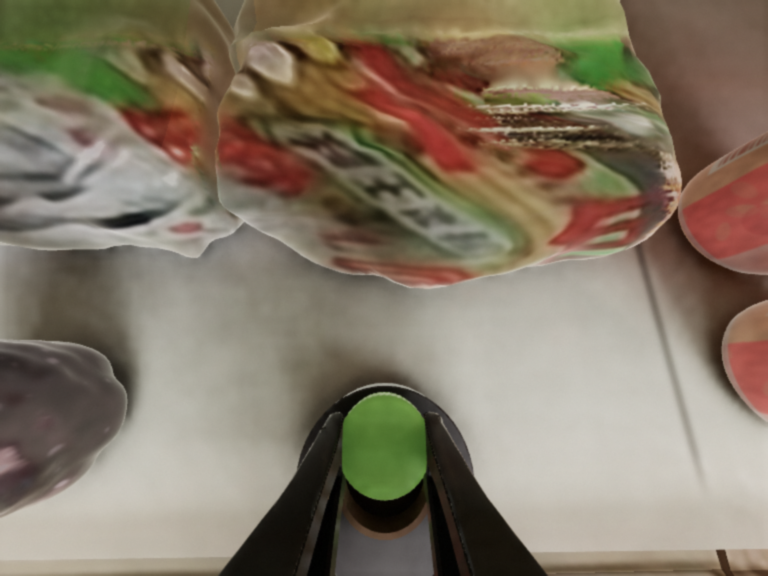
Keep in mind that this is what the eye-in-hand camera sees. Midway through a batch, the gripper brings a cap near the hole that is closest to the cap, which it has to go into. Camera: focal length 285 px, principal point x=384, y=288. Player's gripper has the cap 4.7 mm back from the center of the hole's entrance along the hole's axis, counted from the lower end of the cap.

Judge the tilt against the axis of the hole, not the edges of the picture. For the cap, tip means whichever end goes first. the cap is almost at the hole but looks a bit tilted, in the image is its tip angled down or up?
its tip is angled down.

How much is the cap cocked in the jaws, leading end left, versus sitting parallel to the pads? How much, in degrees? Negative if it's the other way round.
0.4

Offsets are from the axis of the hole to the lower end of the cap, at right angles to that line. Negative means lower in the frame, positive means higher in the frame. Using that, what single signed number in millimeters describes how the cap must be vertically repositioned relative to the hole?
-16.1 mm

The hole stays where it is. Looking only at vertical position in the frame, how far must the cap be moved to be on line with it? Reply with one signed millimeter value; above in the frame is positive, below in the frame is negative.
-16.1 mm
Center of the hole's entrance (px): x=385, y=480
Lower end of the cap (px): x=384, y=435
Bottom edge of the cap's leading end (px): x=384, y=482
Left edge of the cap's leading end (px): x=343, y=435
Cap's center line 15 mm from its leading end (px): x=384, y=443
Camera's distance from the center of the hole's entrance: 12.6 cm
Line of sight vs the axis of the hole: 18.3 deg
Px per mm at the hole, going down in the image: 3.1
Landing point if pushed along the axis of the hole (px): x=384, y=432
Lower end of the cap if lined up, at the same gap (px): x=385, y=485
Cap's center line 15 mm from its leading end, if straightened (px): x=384, y=445
